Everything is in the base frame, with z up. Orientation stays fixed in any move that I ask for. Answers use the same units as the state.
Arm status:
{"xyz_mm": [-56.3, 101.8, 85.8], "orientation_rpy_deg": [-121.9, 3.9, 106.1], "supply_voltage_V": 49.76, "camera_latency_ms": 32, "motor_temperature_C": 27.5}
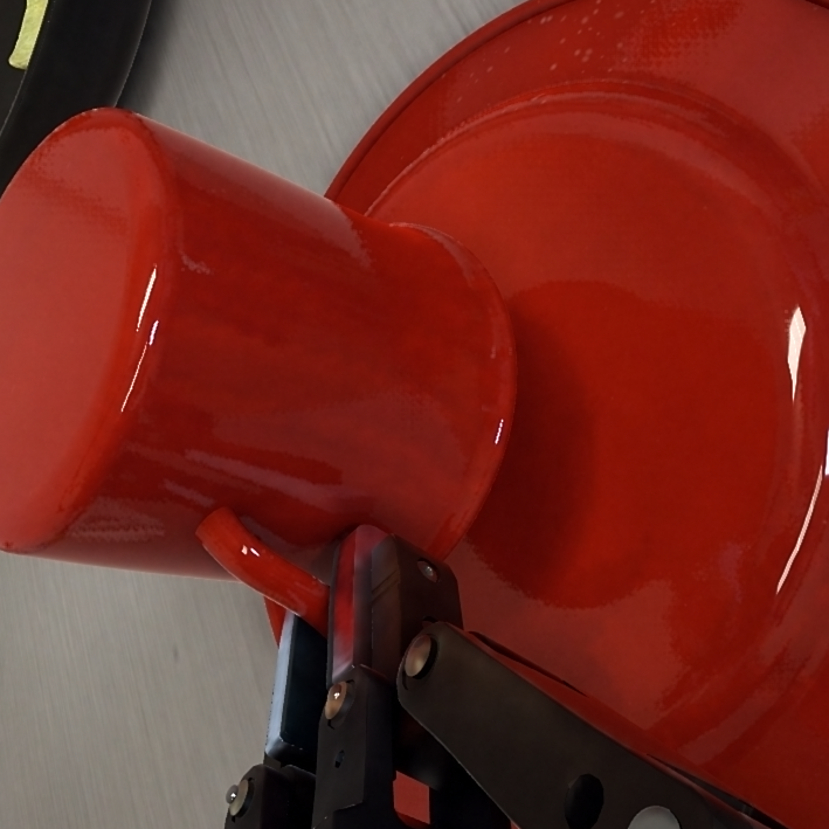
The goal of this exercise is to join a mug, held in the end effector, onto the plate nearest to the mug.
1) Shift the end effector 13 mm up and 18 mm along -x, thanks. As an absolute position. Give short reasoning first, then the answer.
Now at [-56.3, 101.8, 85.8]
Move by [-18.0, 0.0, 13.0]
x: -56.3 - 18.0 = -74.3
y: 101.8 + 0.0 = 101.8
z: 85.8 + 13.0 = 98.8
Answer: [-74.3, 101.8, 98.8]
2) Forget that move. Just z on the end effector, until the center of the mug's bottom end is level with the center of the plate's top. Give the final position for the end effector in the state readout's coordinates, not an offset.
[-56.3, 101.8, 49.4]
